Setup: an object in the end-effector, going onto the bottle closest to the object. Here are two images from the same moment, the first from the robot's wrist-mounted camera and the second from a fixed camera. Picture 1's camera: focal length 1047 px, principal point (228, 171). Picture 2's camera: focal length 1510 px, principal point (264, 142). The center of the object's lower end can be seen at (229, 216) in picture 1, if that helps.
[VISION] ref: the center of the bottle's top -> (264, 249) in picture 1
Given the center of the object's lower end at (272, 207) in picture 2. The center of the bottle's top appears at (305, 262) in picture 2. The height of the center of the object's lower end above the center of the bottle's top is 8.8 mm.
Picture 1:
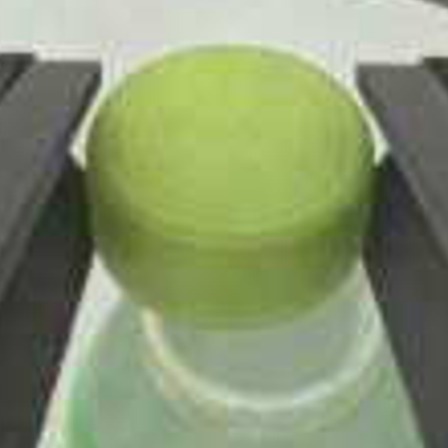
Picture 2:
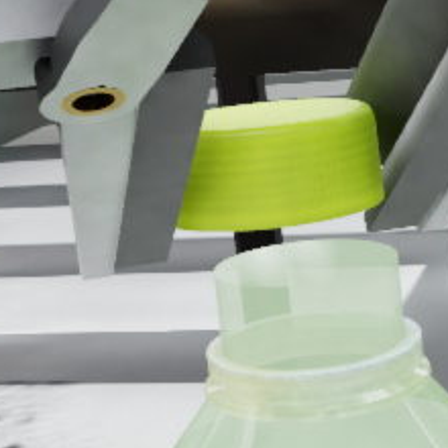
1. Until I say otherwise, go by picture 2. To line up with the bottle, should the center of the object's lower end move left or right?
Right

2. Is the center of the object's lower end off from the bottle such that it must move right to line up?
Yes

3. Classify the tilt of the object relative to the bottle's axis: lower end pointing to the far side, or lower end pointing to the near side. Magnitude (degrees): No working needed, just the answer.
Near side, 2 degrees

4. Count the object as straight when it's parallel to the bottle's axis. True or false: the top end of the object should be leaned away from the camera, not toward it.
False

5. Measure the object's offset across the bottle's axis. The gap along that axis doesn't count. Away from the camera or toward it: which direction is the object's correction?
Away from the camera.

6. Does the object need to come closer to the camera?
No.

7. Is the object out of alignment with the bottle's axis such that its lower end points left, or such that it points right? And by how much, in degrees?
0 degrees
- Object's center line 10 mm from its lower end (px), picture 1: (229, 153)
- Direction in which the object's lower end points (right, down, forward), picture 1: [0.00, 0.68, 0.73]
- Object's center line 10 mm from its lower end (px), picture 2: (264, 134)
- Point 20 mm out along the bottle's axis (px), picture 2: (290, 119)
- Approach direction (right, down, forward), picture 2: [0.11, 0.98, 0.16]
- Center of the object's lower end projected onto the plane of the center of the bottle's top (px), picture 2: (279, 269)
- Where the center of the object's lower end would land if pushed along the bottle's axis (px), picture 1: (229, 263)

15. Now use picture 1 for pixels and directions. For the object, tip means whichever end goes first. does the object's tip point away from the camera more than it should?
no
